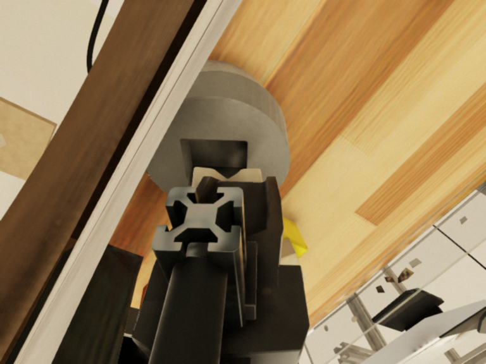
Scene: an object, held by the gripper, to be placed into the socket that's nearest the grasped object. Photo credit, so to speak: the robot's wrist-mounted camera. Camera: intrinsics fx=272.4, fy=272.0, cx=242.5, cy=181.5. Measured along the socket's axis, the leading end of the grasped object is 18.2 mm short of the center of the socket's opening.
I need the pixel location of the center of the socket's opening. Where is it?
(215,165)
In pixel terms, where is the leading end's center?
(226,191)
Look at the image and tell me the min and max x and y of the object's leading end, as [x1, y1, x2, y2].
[193, 166, 261, 212]
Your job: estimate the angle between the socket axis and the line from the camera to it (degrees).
42
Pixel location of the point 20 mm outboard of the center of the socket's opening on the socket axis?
(210,198)
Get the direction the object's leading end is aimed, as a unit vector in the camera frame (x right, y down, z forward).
[-0.06, -0.67, 0.74]
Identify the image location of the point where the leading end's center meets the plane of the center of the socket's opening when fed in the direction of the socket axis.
(229,161)
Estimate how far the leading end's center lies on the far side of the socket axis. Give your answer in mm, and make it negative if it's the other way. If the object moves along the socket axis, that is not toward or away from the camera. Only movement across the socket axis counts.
-3.4
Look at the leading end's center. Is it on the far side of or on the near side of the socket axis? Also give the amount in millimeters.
3.4 mm to the near side
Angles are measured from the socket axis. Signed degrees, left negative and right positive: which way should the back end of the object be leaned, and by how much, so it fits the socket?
-5°
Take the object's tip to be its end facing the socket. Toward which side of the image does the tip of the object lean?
Left
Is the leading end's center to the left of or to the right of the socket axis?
right
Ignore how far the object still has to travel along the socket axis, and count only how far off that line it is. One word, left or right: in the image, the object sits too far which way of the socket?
right
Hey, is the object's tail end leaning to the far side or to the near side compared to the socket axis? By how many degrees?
4° to the near side
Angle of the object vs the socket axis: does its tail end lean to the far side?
no
